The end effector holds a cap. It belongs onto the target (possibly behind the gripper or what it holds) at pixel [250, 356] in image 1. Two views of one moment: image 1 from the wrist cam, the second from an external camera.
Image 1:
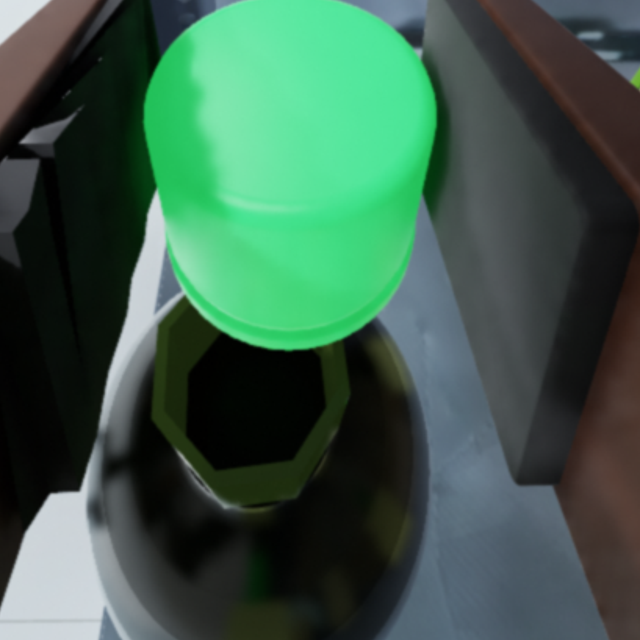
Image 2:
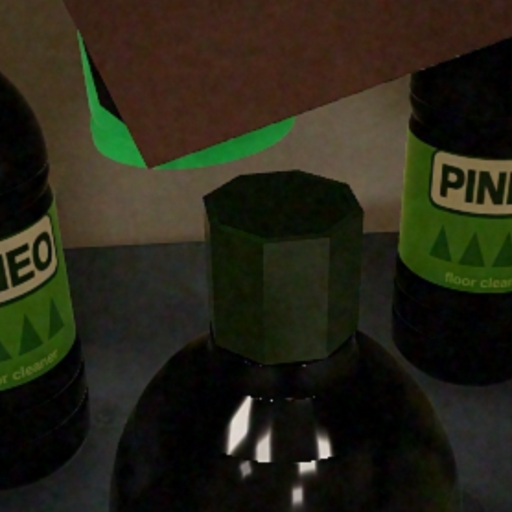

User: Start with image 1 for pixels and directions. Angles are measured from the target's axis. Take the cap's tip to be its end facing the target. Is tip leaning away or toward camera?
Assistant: toward
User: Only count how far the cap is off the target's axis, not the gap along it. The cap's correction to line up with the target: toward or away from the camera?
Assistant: Toward
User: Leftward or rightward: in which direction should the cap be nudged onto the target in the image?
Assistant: Leftward
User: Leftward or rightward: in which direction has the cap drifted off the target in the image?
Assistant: Rightward
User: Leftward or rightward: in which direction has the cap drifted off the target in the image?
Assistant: Rightward
